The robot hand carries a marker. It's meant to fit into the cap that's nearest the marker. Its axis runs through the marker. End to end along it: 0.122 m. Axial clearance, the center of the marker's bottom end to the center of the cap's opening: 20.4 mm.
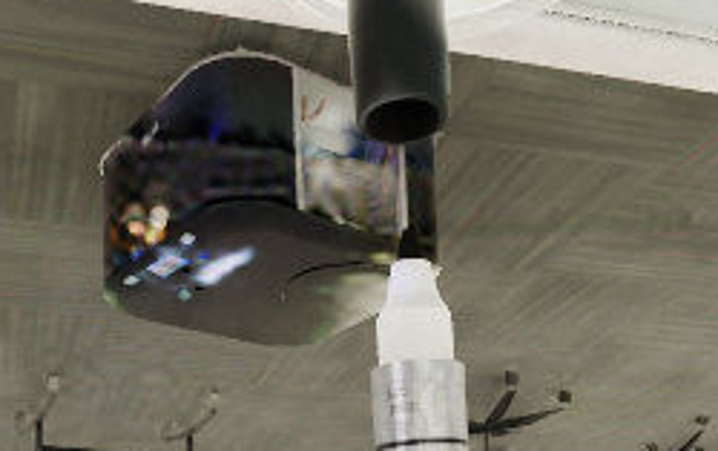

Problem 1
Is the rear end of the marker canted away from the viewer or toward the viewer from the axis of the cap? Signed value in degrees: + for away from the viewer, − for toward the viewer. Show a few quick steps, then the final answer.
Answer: If it were straight, the marker would be seen about 64° from end-on
It's seen about 70° from end-on
Its rear end leans 70 - 64 = 6° away from the viewer, so its leading end points toward the viewer
Final answer: +6
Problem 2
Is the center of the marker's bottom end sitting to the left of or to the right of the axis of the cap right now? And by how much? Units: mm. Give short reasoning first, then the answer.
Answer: Leading end at [408, 227], cap at [402, 121]
Gap along the axis ≈ 20.4 mm
Pushed straight in, it lands at [402, 115]
Its miss has a component of 0.3 px to the left
Scale that way ≈ 5.84 px/mm
Offset = 0.3 / 5.84 = 0.1 mm
Final answer: 0.1 mm left
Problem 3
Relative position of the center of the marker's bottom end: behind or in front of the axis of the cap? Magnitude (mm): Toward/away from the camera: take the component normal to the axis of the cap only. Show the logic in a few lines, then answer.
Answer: Leading end at [408, 227], cap at [402, 121]
Gap along the axis ≈ 20.4 mm
Pushed straight in, it lands at [402, 115]
Its miss has a component of 5.6 px toward the viewer
Scale that way ≈ 3.27 px/mm
Offset = 5.6 / 3.27 = 1.7 mm
Final answer: 1.7 mm in front
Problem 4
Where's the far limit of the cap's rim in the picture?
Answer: [403, 142]
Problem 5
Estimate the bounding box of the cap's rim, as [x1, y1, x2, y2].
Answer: [364, 98, 441, 142]
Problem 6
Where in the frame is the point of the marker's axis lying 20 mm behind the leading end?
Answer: [415, 344]
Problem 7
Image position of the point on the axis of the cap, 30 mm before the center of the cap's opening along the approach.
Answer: [411, 285]
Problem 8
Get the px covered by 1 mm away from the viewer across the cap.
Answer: 3.2
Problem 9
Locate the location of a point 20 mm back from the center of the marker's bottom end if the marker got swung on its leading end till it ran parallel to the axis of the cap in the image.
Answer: [414, 341]
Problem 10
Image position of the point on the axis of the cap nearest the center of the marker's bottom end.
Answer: [408, 232]
